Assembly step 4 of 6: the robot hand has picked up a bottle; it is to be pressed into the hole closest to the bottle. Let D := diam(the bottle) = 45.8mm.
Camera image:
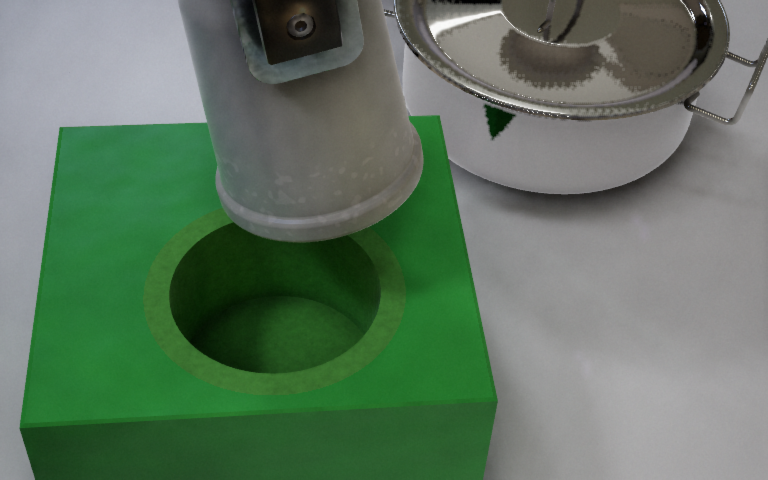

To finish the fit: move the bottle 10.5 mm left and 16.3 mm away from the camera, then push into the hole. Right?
Not yet. That move goes the wrong way. Swing the bottle's top 11° right and 6° toward the camera, pivoting on its bottom. Shift the bottle 10.5 mm left and 16.3 mm toward the camera. Then push it straight in.
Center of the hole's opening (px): [275, 289]
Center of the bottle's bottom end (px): [321, 176]
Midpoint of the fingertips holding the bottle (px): [289, 19]
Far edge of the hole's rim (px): [276, 215]
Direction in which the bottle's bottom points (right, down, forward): [0.15, 0.75, 0.64]
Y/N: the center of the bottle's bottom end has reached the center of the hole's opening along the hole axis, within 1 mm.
No
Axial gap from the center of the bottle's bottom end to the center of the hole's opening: 19.0 mm
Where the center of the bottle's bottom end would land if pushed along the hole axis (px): [321, 236]
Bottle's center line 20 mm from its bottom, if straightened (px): [322, 106]
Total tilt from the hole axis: 13°
